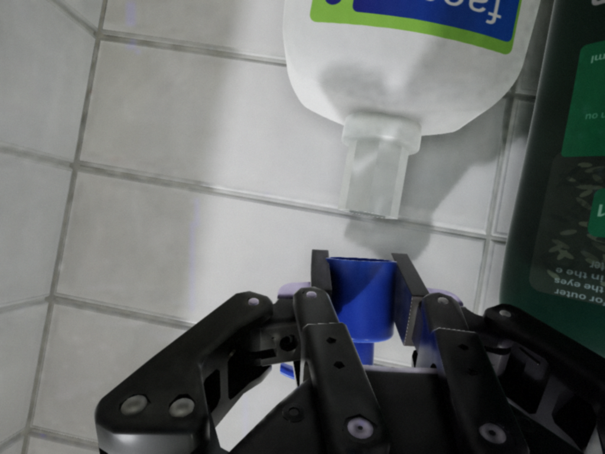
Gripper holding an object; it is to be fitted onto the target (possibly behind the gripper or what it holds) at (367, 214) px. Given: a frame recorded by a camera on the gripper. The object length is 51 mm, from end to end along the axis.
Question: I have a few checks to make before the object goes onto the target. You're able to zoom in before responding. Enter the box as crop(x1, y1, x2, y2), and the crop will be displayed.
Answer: crop(280, 180, 470, 370)
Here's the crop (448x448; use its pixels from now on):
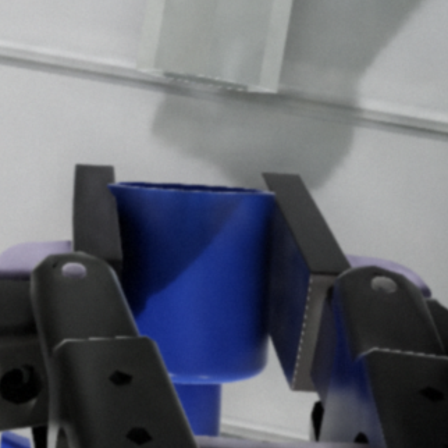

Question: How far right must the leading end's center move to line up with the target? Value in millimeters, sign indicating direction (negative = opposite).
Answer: -0.5

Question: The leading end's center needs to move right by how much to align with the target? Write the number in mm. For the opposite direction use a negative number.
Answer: -0.5

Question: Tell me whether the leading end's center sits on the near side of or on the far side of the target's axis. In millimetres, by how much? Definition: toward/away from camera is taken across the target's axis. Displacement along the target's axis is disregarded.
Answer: Can't tell exactly from this view: probably between 15.0 mm to the near side and 2.0 mm to the far side. I'd look again from closer, or from another side.
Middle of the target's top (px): (205, 81)
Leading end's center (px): (189, 187)
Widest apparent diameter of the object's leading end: 171 px
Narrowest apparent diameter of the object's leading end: 7 px
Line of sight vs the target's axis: 86 deg
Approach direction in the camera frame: [0.17, -0.98, 0.01]
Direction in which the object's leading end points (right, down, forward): [0.05, -1.00, 0.03]

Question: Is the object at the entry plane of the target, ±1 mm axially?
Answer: No
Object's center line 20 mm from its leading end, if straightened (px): (170, 298)
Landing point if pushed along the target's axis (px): (208, 81)
